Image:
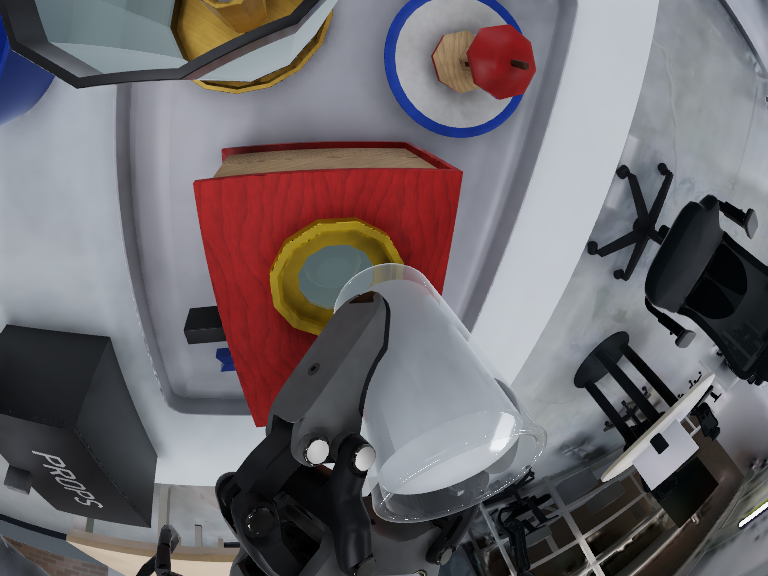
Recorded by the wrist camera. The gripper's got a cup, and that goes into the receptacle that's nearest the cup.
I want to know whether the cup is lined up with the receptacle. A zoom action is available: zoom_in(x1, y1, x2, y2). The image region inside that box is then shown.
zoom_in(180, 130, 570, 520)
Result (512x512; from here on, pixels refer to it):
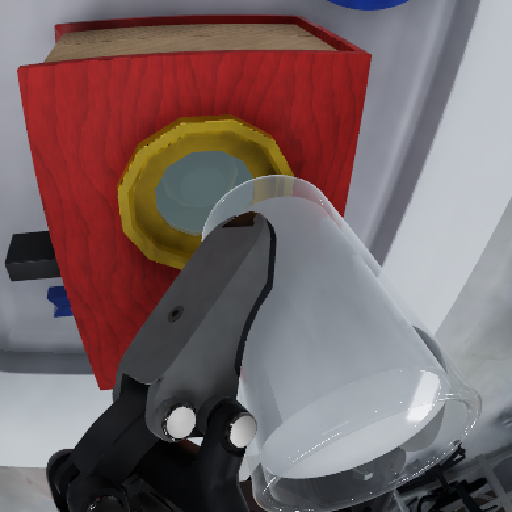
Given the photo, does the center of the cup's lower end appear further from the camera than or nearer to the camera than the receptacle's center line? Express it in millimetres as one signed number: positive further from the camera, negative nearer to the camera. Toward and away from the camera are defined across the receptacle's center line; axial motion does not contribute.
+16.4
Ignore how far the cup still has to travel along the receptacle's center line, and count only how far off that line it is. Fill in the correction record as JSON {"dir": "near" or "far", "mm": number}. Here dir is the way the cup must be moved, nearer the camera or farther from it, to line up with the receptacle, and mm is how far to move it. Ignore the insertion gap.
{"dir": "near", "mm": 16.4}
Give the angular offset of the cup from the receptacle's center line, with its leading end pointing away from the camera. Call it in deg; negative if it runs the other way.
+1
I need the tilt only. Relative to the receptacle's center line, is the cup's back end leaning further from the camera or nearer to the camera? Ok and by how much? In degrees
nearer, 1 degree
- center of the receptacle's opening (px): (207, 203)
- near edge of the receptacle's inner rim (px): (181, 137)
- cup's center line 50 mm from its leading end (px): (313, 332)
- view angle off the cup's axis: 39 degrees
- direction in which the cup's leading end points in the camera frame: [-0.26, -0.53, 0.80]
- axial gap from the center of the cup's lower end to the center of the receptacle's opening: 5.8 mm
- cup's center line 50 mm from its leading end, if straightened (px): (314, 334)
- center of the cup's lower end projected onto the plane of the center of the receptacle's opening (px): (263, 221)
